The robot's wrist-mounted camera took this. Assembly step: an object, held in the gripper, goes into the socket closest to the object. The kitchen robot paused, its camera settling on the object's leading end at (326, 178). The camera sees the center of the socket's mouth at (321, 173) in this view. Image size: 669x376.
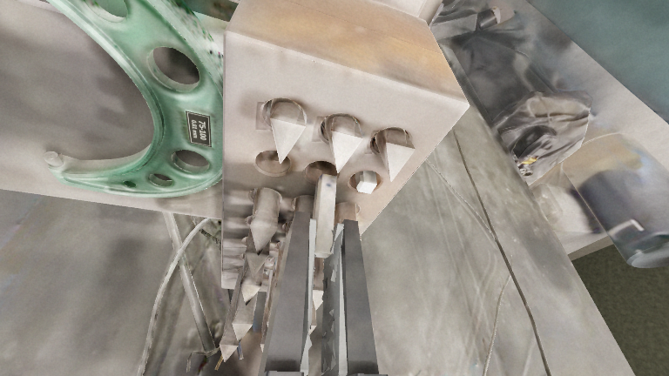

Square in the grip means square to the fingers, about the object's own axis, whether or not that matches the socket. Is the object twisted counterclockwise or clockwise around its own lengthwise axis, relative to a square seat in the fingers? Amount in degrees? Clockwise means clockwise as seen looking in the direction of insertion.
0 degrees

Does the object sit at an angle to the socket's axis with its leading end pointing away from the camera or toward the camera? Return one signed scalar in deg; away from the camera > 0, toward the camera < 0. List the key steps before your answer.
Leading end at (326, 178)
20 mm back along its center line: (321, 233)
If it were straight, that would be at (325, 229)
The difference has a component of 5.6 px away from the camera
At about 1.55 px/mm, that's 5.6 / 1.55 = 3.6 mm
Its back end leans asin(3.6 / 20) = 10° that way, so its leading end points toward the camera
So: -10

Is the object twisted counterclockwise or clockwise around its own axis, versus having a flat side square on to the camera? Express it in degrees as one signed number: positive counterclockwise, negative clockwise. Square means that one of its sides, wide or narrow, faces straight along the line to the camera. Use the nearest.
-13

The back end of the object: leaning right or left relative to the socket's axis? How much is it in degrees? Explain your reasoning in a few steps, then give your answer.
Leading end at (326, 178)
20 mm back along its center line: (321, 233)
If it were straight, that would be at (325, 229)
The difference has a component of 4.3 px left
At about 3.23 px/mm, that's 4.3 / 3.23 = 1.3 mm
Its back end leans asin(1.3 / 20) = 4° that way, so its leading end points right
So: left, 4 degrees

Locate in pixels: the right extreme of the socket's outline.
(338, 173)

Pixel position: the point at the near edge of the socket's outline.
(321, 161)

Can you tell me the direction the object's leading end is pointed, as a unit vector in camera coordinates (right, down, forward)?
[0.06, -0.89, 0.46]

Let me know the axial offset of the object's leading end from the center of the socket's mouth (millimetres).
2.3 mm

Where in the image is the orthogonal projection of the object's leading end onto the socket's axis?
(321, 178)

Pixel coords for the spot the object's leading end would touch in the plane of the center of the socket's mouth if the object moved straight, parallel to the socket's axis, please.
(326, 173)
